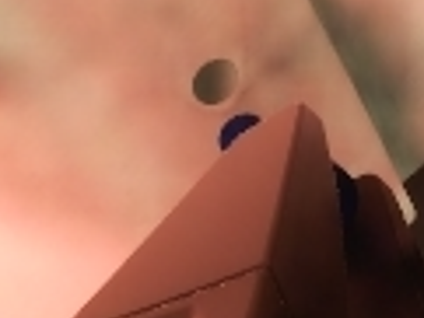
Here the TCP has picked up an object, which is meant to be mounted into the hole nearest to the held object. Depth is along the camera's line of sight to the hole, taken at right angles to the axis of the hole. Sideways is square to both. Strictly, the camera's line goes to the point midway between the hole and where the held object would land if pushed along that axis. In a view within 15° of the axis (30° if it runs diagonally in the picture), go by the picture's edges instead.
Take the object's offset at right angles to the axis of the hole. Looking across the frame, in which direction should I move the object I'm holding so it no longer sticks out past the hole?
To the right.
